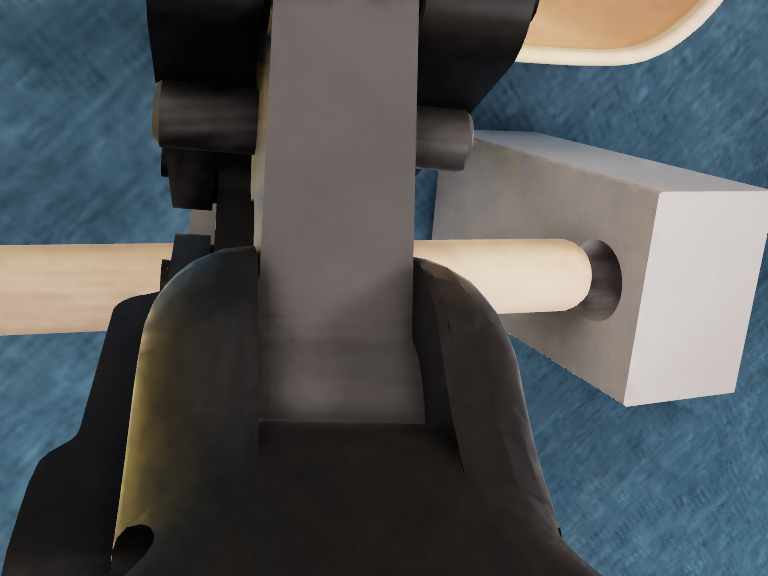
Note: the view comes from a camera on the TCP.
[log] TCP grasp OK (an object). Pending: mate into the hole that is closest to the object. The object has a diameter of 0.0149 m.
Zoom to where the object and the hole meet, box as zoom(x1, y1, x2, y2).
zoom(460, 170, 670, 380)
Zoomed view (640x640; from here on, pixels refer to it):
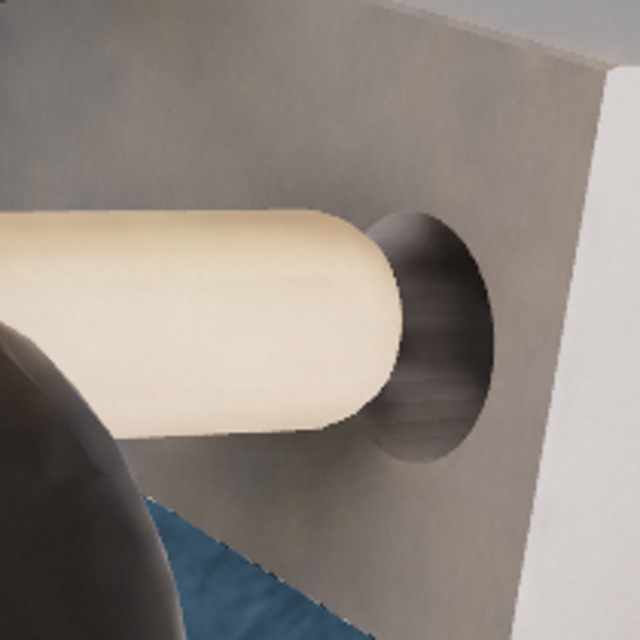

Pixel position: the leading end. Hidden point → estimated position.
(366, 317)

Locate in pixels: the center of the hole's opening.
(410, 337)

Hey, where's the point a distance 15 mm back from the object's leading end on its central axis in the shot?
(178, 323)

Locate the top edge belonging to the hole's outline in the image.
(403, 210)

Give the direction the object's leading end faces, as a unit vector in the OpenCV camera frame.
[0.92, -0.03, 0.39]

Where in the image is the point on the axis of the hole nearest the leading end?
(371, 339)

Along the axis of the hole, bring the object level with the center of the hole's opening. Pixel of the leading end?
(405, 315)

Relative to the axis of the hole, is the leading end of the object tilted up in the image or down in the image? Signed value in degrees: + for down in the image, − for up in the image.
1.2

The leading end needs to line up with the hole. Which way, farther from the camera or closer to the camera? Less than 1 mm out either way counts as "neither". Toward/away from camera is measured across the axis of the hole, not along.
neither

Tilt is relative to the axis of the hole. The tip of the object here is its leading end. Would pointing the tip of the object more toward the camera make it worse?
Yes

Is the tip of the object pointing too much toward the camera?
Yes

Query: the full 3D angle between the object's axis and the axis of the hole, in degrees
2.2°
